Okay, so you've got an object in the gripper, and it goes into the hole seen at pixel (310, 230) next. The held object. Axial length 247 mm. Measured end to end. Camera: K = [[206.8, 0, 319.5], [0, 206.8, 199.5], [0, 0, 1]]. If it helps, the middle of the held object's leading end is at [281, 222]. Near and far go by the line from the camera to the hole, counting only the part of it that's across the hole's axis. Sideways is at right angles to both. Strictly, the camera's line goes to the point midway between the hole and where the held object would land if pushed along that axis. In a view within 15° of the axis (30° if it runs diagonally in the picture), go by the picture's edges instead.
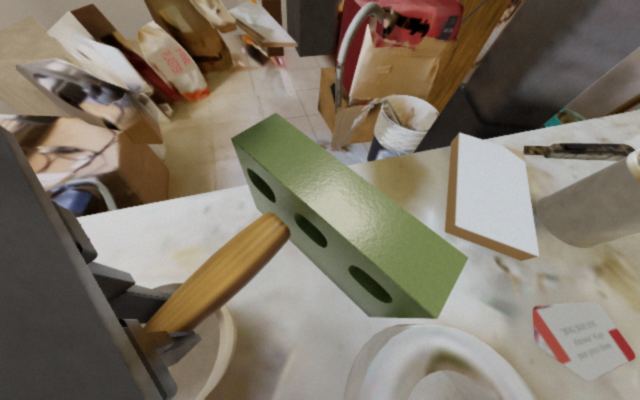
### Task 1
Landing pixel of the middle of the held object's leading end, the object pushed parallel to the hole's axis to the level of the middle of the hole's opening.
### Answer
[289, 215]

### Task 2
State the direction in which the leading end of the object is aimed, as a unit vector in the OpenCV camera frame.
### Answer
[0.68, -0.65, 0.35]

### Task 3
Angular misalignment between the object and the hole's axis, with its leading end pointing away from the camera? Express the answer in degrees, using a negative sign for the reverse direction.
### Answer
-4

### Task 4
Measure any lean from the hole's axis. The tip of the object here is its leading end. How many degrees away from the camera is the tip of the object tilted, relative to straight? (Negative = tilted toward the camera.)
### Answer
-4°

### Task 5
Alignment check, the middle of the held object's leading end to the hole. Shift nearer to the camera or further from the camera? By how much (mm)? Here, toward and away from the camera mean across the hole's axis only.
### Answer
Unclear from this view: somewhere between 16.0 mm nearer and 6.0 mm nearer. I'd look again from closer, or from another side.

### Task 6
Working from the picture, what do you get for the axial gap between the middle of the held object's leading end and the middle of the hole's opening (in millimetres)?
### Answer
8.3

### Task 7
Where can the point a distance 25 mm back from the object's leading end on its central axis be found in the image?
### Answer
[254, 247]

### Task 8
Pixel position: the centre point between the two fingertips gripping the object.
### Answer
[173, 326]
